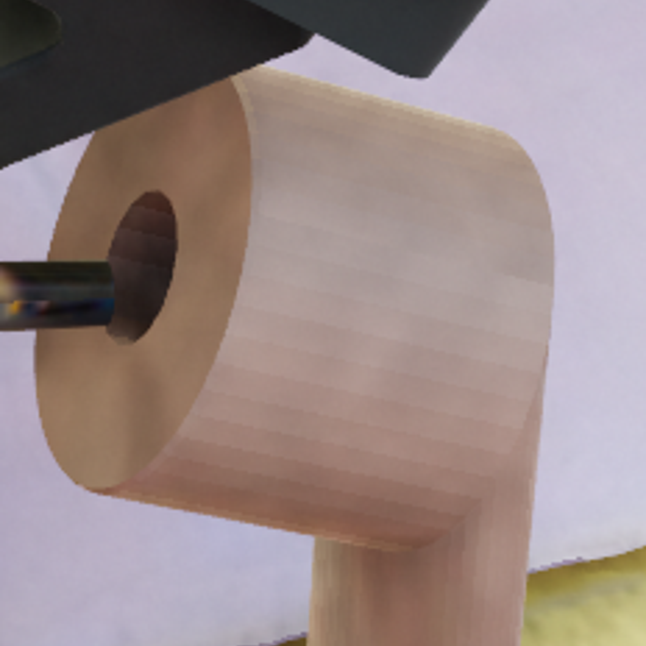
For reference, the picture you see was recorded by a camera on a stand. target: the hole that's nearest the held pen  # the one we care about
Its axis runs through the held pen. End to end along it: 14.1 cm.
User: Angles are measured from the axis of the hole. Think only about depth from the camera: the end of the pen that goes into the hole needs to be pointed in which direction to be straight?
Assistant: Away from the camera

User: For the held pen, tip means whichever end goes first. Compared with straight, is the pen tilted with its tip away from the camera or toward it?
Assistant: It's tilted with its tip toward the camera.

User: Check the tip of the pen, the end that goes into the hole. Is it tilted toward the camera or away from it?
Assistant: Toward the camera

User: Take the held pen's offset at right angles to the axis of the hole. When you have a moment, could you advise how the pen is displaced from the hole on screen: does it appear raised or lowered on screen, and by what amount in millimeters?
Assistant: Lowered, 3 mm

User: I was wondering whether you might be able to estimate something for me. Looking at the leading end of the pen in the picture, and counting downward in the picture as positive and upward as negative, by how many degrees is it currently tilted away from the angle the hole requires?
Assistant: -13°
